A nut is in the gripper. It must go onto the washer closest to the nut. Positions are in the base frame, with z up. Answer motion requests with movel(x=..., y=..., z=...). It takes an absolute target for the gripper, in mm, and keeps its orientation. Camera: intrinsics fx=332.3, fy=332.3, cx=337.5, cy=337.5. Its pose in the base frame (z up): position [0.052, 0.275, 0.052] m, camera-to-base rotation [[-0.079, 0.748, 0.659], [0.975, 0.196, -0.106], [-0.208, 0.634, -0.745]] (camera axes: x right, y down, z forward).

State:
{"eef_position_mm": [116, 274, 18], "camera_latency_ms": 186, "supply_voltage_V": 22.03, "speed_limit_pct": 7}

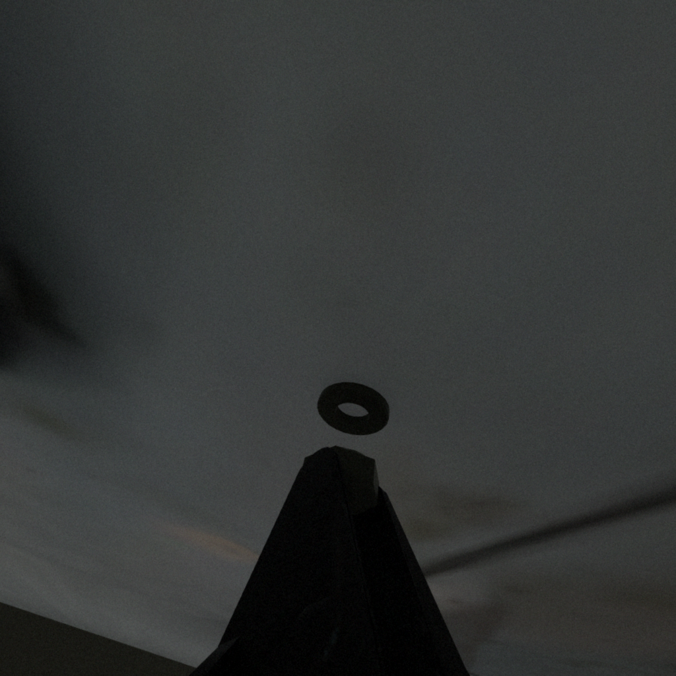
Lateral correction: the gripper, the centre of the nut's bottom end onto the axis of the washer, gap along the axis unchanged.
movel(x=118, y=273, z=18)

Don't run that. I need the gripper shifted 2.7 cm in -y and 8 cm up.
movel(x=116, y=247, z=98)
